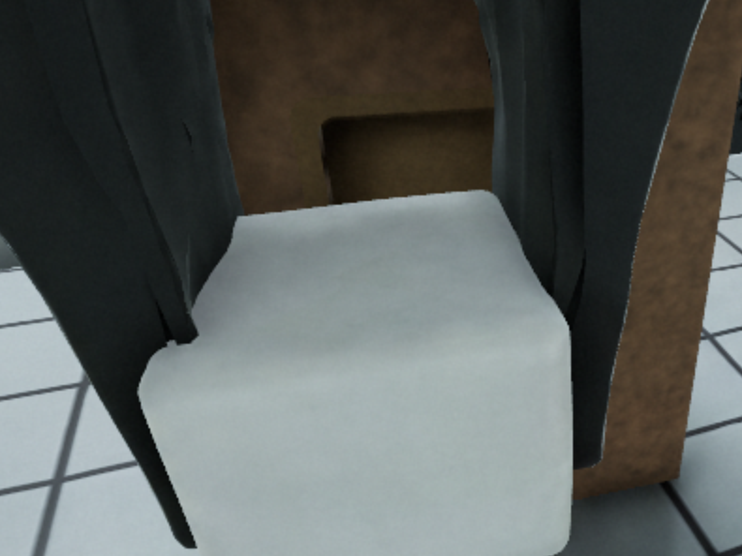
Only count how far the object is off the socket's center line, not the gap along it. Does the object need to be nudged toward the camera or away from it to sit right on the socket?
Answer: Away from it

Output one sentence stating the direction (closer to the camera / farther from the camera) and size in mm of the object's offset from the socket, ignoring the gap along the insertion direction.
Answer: The object is 6.4 mm closer to the camera.

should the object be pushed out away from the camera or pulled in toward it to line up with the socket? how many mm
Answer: pushed out away from the camera, 6.4 mm

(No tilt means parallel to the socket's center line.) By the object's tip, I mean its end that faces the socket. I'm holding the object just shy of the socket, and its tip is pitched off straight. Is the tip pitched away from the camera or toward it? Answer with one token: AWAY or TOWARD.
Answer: AWAY

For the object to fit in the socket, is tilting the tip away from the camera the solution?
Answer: No

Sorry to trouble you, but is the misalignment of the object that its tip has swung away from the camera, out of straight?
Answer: Yes

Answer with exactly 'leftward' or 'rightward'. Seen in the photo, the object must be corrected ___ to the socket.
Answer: rightward
